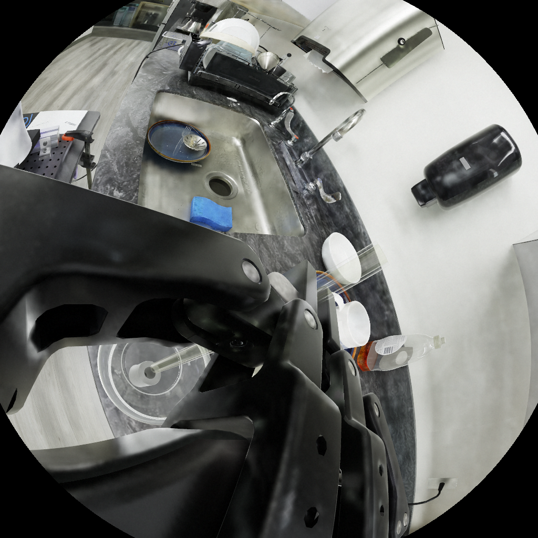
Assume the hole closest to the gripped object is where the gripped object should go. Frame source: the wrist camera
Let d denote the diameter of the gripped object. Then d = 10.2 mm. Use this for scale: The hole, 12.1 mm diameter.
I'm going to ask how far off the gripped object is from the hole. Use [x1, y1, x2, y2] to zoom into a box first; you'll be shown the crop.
[100, 310, 200, 410]
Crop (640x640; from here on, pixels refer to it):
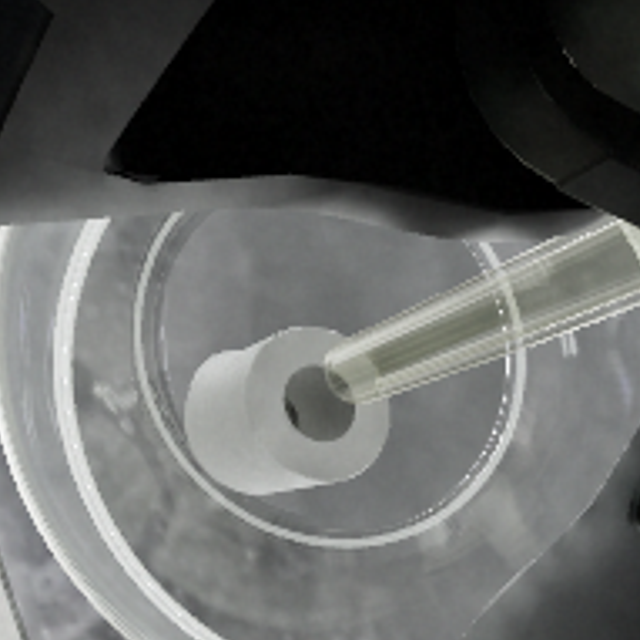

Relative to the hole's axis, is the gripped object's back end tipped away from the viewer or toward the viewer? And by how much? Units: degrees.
2 deg toward

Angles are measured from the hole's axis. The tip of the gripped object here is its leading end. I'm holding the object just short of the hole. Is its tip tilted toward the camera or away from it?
Away from the camera.

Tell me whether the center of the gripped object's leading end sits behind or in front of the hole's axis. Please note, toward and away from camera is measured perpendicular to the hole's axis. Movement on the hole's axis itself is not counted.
Behind

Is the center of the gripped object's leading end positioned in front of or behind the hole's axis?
Behind

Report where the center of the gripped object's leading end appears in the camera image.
(353,372)

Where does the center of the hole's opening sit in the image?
(319,403)

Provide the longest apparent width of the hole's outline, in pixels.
80

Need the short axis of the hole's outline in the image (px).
68

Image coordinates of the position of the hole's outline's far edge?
(351,392)

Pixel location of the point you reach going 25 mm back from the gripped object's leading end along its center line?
(409,350)

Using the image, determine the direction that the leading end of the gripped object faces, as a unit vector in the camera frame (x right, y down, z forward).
[-0.73, 0.49, 0.47]

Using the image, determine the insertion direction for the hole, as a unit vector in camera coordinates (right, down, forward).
[-0.76, 0.49, 0.44]

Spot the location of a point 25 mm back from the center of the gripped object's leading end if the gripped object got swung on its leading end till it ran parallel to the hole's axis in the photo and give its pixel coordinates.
(415,349)

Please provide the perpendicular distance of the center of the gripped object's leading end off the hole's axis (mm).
7.8

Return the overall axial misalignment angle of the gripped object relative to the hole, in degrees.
2
